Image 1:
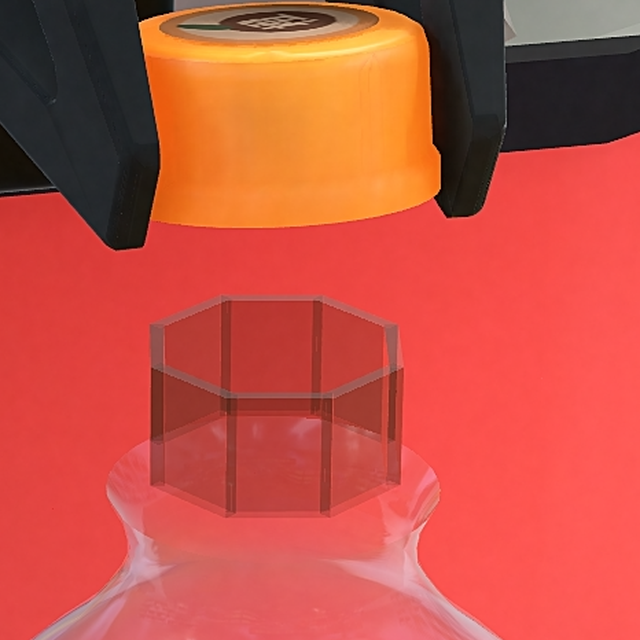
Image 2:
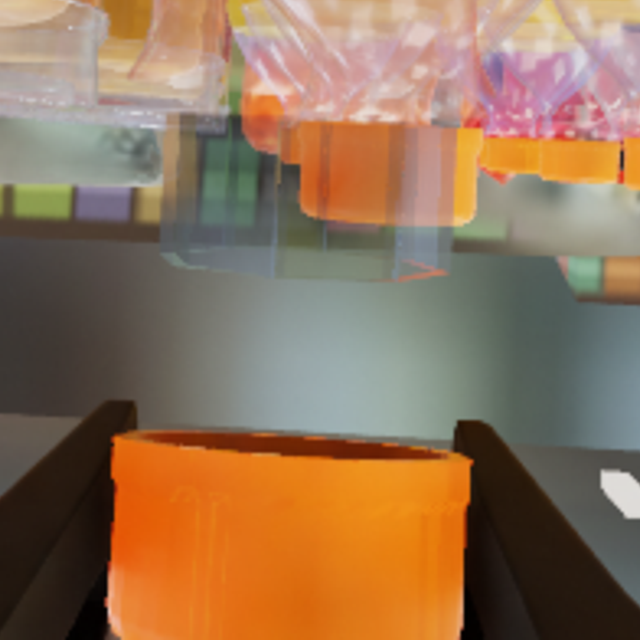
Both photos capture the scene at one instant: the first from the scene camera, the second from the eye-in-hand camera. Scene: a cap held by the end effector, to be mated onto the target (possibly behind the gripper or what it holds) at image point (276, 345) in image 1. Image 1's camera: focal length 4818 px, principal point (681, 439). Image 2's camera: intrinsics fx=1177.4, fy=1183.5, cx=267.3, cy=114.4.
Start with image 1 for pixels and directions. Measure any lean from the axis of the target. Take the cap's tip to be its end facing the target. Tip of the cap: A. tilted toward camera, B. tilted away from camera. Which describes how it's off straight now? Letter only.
A

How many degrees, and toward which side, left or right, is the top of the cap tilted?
3 degrees, left
